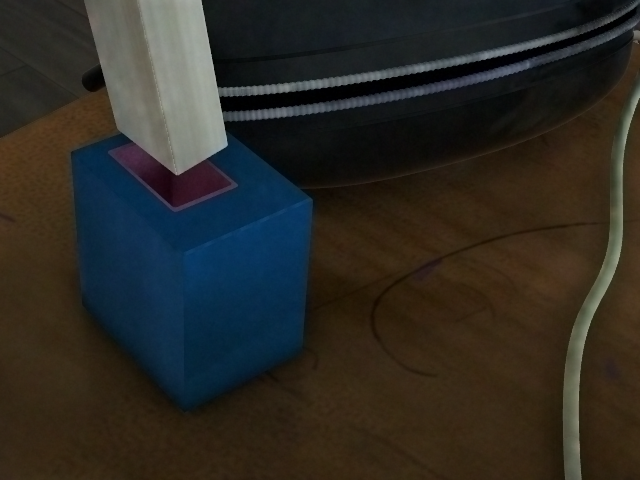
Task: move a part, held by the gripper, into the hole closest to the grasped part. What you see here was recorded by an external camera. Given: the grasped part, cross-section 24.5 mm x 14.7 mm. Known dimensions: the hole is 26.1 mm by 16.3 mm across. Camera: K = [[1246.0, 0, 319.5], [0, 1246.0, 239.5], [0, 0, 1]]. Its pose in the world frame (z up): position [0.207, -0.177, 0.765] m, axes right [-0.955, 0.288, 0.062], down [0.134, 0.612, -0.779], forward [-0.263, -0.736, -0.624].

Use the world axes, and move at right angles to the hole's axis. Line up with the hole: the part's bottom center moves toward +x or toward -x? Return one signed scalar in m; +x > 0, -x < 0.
0.000
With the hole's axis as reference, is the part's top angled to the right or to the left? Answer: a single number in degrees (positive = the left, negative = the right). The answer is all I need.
9.2
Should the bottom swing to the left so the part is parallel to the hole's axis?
yes
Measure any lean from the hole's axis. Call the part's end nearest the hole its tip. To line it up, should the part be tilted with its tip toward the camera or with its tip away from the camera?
Tilt it 4.3° with its tip toward the camera.
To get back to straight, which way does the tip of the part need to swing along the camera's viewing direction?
Toward the camera
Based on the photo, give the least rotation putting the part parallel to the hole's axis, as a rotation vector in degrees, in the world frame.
[2, -10, 0]
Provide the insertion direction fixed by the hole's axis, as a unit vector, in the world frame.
[0.00, 0.00, -1.00]
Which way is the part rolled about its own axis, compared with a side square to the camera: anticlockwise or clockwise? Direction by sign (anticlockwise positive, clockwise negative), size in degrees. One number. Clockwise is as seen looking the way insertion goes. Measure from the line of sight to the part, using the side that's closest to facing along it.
27.7
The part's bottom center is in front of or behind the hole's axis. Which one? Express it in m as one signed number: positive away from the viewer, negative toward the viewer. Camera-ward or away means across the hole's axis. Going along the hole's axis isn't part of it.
0.000
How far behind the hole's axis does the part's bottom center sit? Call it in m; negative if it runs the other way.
0.000
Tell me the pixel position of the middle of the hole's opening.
[172, 168]
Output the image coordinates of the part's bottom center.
[172, 138]
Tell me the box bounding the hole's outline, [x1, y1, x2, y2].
[112, 131, 232, 208]
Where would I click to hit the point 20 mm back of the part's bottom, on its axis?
[156, 67]
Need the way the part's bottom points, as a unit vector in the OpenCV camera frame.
[0.09, 0.72, 0.69]
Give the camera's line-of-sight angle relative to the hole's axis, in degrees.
54.4
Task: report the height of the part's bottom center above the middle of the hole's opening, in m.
0.009
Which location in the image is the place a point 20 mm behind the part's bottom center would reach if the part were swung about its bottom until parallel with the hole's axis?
[171, 62]
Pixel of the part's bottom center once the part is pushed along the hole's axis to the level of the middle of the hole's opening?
[172, 168]
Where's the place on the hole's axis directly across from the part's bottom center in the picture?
[171, 138]
